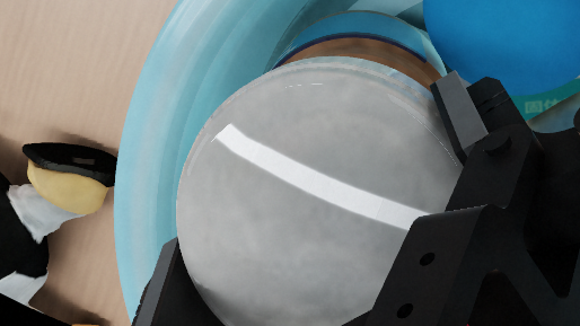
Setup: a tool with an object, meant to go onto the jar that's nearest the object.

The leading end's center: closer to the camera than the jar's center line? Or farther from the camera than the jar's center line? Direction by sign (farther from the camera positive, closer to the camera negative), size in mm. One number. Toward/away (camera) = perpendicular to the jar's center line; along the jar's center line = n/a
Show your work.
Leading end at [335, 196], jar at [352, 155]
Gap along the axis ≈ 37.1 mm
Pushed straight on, it lands at [344, 147]
Its miss has a component of 7.5 px closer to the camera
Scale that way ≈ 3.19 px/mm
Offset = 7.5 / 3.19 = 2.4 mm
Answer: -2.4

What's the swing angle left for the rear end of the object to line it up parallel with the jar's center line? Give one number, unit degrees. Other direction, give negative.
-5

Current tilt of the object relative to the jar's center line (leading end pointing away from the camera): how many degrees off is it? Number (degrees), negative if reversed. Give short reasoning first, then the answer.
Leading end at [335, 196]
20 mm back along its center line: [324, 223]
If it were straight, that would be at [329, 232]
The difference has a component of 8.2 px closer to the camera
At about 4.16 px/mm, that's 8.2 / 4.16 = 2.0 mm
Its rear end leans asin(2.0 / 20) = 6° that way, so its leading end points farther from the camera
Answer: 6
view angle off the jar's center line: 20°
